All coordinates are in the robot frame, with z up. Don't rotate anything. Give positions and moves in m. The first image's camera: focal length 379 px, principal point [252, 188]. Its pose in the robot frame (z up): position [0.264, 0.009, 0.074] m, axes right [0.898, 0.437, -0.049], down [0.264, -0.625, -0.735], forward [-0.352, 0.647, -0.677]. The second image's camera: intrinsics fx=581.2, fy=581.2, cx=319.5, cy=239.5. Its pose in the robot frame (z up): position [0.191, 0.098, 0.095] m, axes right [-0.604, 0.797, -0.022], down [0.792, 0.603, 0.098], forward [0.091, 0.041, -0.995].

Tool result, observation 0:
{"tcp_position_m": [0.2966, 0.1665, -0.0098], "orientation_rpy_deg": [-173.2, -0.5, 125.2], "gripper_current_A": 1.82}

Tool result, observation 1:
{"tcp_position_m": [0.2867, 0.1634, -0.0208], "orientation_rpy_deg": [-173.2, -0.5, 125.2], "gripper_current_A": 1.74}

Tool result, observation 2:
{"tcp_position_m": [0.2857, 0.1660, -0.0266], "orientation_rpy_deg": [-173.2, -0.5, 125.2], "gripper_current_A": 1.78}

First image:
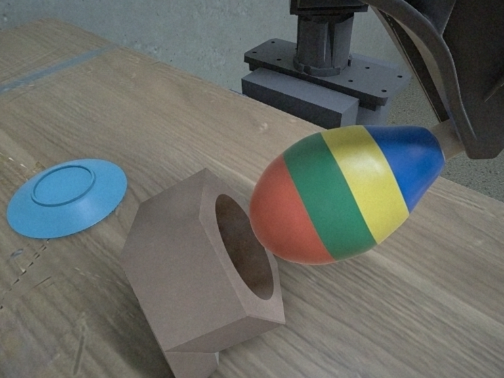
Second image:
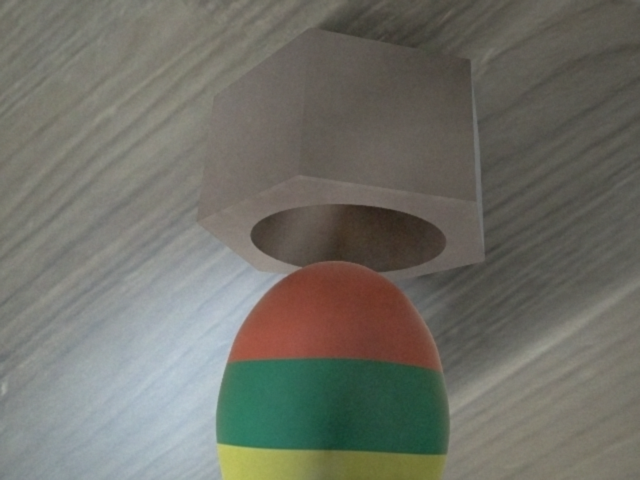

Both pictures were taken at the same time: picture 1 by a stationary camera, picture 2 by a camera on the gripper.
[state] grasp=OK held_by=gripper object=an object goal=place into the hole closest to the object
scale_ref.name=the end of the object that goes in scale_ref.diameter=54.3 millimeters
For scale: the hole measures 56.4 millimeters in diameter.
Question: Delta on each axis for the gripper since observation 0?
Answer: [-0.0109, -0.0005, -0.0168]
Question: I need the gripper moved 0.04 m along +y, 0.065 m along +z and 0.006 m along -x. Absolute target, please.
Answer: [0.2797, 0.2060, 0.0384]
